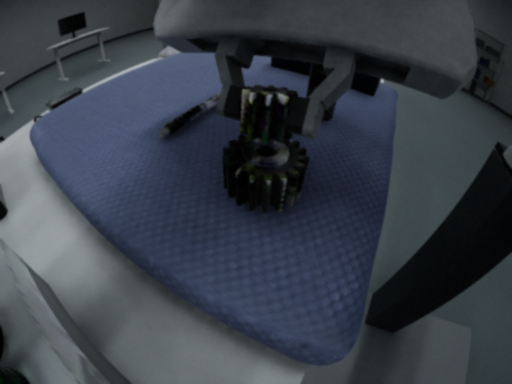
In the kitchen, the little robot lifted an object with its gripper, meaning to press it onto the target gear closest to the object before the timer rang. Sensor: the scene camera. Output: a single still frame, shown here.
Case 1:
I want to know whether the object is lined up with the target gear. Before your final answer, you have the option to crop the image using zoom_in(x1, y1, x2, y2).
zoom_in(200, 70, 310, 180)
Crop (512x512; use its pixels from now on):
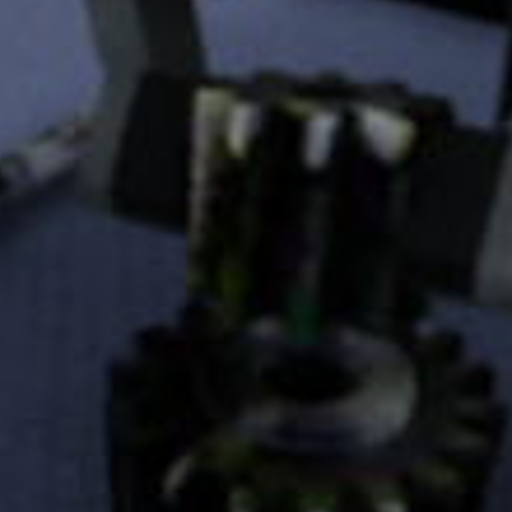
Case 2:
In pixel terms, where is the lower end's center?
(310, 293)
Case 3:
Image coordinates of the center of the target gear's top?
(307, 370)
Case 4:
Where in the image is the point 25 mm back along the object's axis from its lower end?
(327, 92)
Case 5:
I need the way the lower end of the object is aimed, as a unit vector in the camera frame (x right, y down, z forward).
[-0.06, 0.81, 0.58]
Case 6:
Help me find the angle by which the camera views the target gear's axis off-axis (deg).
55°
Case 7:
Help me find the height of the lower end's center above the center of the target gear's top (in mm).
8.7 mm
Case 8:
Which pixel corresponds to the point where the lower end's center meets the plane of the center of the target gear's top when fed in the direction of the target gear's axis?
(305, 352)
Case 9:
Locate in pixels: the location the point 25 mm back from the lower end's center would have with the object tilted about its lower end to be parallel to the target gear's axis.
(325, 102)
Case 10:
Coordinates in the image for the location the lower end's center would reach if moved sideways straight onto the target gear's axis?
(313, 310)
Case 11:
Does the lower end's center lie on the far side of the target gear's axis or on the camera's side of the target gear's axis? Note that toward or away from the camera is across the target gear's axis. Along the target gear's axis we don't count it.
far side
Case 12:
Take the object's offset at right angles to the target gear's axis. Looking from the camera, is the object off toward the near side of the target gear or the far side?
Far side
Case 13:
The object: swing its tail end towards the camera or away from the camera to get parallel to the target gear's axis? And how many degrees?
towards, 9°
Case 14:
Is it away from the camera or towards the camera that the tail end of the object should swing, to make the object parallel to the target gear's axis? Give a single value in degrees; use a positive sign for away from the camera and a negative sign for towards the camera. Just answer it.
-9
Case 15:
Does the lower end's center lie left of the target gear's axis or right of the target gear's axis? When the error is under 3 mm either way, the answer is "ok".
ok
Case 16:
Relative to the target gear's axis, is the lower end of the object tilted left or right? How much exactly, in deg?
0°
